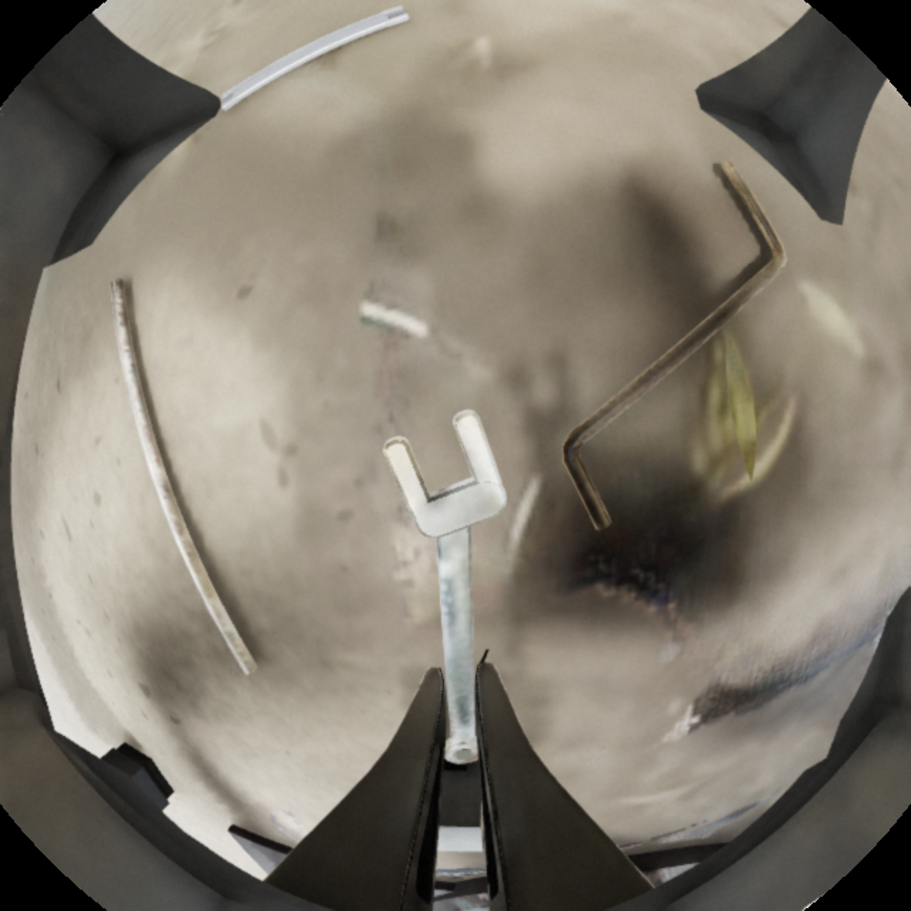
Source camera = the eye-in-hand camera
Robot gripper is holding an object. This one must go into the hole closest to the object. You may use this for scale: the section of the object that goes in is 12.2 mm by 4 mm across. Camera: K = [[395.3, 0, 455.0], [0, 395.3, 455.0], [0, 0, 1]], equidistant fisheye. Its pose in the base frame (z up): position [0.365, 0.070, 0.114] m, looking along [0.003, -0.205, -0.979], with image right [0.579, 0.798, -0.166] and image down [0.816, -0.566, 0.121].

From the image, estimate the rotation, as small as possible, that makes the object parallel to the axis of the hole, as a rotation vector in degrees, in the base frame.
[2, 3, 1]
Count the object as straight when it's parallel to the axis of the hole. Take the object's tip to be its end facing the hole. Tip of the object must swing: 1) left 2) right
2
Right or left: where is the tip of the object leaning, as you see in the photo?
left
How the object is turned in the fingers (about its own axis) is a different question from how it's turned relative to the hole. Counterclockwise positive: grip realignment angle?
-8°
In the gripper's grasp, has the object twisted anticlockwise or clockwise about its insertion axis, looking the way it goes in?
Anticlockwise
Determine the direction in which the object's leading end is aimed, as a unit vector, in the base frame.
[0.81, -0.57, -0.14]
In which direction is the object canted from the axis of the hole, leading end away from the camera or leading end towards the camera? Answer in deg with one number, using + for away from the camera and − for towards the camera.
-3
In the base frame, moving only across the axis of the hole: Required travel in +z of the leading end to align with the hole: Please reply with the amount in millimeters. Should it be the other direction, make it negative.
1
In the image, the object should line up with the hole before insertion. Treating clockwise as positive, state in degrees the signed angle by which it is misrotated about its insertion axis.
-9°
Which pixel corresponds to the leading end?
(464, 758)
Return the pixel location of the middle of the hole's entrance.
(446, 764)
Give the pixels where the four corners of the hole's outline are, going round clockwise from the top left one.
(427, 757), (467, 758), (466, 770), (425, 769)
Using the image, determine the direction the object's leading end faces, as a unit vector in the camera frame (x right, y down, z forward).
[0.04, 0.96, 0.26]
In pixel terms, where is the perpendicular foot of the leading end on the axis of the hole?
(445, 759)
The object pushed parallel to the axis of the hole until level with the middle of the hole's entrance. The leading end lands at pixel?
(464, 763)
